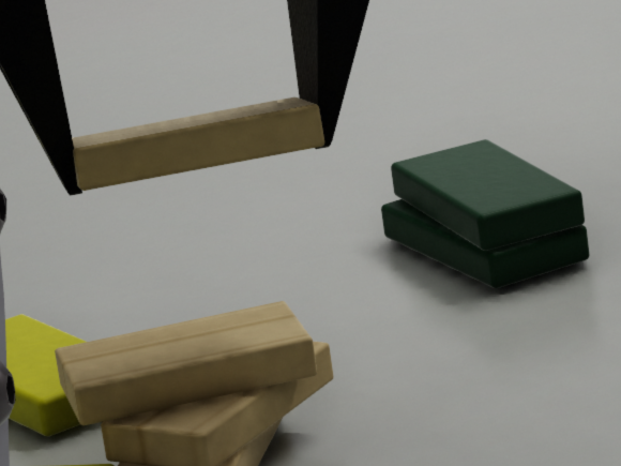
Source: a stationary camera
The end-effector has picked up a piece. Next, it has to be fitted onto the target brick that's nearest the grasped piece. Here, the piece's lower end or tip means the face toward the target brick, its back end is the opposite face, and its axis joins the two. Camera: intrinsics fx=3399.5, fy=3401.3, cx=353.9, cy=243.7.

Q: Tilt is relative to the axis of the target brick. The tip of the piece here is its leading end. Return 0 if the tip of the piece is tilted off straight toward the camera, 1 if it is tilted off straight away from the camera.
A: 0
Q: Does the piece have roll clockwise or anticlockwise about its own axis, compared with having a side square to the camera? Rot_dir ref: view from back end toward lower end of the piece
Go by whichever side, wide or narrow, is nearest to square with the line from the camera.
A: Anticlockwise
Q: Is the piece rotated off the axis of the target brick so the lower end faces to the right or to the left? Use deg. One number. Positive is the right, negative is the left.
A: +1
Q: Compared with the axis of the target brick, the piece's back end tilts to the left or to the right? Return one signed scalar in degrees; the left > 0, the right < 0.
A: +1
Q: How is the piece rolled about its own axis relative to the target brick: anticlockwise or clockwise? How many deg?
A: Clockwise, 2 deg
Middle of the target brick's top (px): (182, 342)
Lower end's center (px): (195, 163)
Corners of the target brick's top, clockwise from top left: (52, 347), (285, 298), (314, 337), (73, 388)
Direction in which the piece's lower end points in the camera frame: [0.16, 0.98, 0.13]
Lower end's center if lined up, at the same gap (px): (154, 169)
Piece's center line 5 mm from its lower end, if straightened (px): (191, 134)
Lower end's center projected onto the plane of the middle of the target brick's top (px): (222, 337)
